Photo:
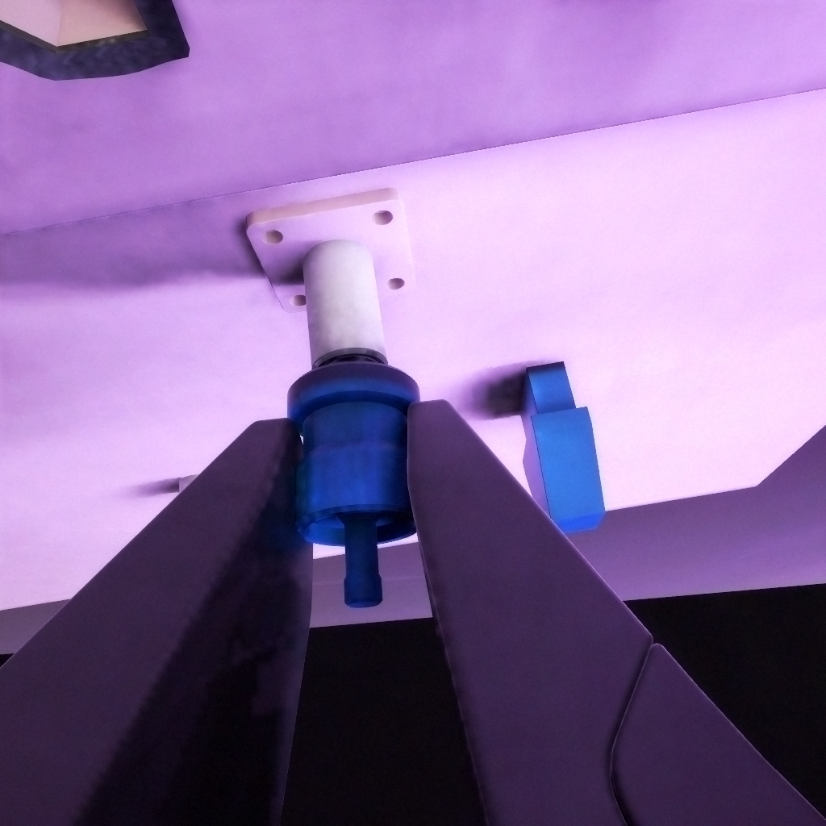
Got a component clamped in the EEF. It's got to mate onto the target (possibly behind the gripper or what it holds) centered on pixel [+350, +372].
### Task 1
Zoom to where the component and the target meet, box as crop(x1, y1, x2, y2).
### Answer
crop(110, 200, 580, 670)
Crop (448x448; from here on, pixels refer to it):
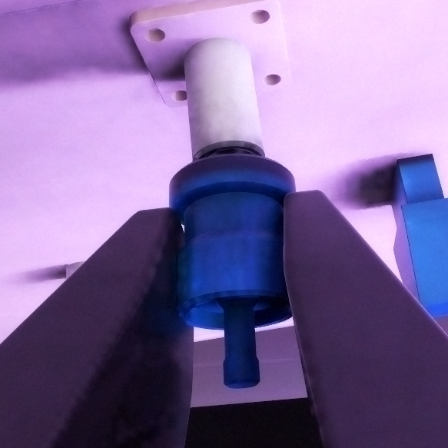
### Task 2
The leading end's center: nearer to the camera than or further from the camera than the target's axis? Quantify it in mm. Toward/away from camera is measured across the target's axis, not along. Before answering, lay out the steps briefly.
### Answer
Leading end at (232, 183), target at (229, 163)
Gap along the axis ≈ 3.5 mm
Pushed straight on, it lands at (229, 155)
Its miss has a component of 7.9 px nearer to the camera
Scale that way ≈ 4.37 px/mm
Offset = 7.9 / 4.37 = 1.8 mm
Answer: Nearer, 1.8 mm
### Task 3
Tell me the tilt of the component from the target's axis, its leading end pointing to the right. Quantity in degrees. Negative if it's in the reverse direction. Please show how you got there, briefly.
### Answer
Leading end at (232, 183)
20 mm back along its center line: (241, 366)
If it were straight, that would be at (253, 365)
The difference has a component of 12.6 px to the left
At about 10.37 px/mm, that's 12.6 / 10.37 = 1.2 mm
Its back end leans asin(1.2 / 20) = 3° that way, so its leading end points to the right
Answer: +3
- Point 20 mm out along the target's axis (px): (249, 334)
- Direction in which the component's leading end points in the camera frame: [-0.08, -0.90, 0.44]
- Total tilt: 4 degrees
